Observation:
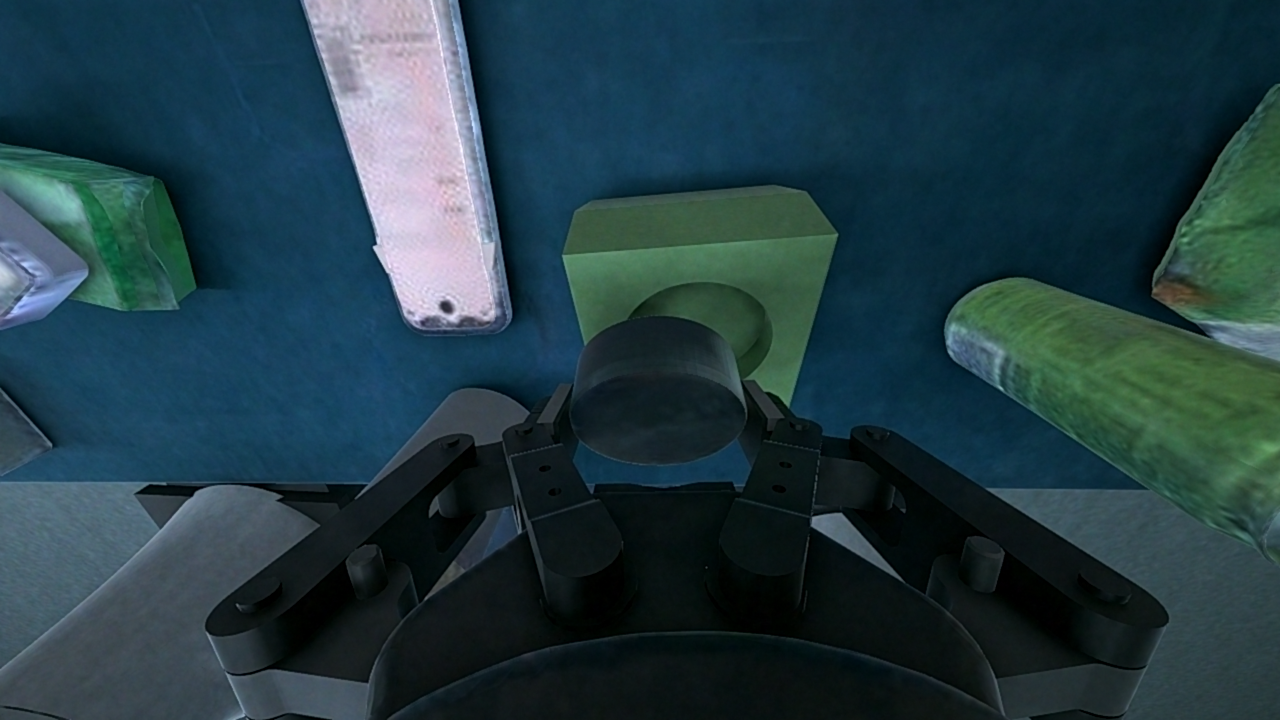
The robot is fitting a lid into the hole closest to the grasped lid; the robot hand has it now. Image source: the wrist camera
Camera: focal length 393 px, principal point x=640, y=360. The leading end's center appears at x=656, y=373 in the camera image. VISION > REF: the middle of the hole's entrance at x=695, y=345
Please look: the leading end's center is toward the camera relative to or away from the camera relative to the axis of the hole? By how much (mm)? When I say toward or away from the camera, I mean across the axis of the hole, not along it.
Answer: 9 mm toward
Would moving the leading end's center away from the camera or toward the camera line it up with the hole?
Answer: away
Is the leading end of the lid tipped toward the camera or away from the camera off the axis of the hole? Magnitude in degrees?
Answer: 4° toward
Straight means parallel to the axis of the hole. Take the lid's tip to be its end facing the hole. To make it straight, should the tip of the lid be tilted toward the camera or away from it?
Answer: The tip should be tilted 4° away from the camera.
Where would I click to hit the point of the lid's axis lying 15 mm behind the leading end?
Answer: x=657, y=405
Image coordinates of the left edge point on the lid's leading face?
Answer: x=579, y=379
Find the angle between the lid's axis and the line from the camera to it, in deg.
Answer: 51
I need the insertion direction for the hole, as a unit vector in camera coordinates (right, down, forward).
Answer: [0.00, -0.70, 0.71]
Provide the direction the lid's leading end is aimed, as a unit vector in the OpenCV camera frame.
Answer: [0.00, -0.75, 0.66]
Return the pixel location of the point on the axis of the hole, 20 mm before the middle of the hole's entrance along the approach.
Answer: x=700, y=378
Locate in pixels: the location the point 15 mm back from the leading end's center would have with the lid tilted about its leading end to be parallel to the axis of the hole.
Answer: x=657, y=403
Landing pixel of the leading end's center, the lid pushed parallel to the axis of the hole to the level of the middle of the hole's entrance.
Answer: x=655, y=333
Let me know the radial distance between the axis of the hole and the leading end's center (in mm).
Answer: 20
